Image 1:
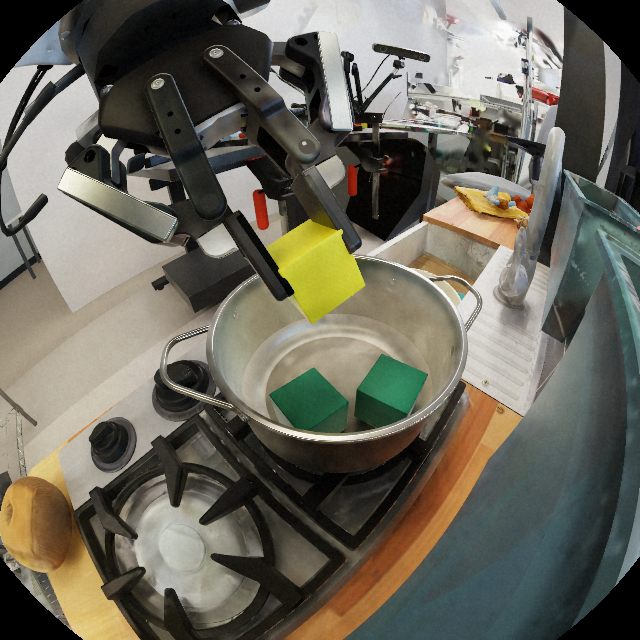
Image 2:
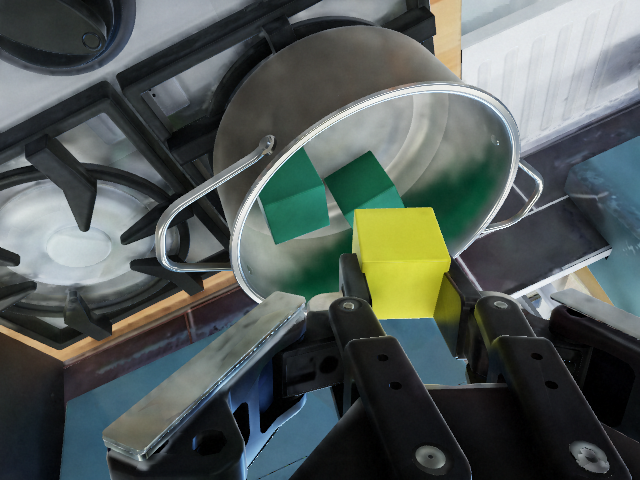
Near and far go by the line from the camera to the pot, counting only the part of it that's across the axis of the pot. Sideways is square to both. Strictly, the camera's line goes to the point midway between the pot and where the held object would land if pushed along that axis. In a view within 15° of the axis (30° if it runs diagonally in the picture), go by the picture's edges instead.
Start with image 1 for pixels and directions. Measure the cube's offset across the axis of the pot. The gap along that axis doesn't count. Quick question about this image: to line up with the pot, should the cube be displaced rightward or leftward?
It should be displaced rightward.
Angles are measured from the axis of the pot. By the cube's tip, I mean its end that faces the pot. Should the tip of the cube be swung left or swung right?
It should be swung left.
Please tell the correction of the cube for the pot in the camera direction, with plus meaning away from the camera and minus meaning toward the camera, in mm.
-3 mm
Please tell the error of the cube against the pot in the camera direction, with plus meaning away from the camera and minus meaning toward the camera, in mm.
+3 mm
